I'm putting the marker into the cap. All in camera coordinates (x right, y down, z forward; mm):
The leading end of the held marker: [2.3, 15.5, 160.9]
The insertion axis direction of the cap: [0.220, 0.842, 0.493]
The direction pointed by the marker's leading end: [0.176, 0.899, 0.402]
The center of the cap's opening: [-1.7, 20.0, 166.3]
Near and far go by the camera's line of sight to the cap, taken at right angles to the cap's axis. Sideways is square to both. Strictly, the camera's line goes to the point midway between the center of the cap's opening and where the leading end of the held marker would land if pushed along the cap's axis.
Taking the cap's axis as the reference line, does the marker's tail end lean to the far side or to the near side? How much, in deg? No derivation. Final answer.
Far side, 6°
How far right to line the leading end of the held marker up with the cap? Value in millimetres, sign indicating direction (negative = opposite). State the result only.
-4.9
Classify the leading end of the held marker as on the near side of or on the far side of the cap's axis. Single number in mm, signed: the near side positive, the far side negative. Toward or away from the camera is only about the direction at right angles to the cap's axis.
3.3
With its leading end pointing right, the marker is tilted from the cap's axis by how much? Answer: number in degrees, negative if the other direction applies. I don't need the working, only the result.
-3
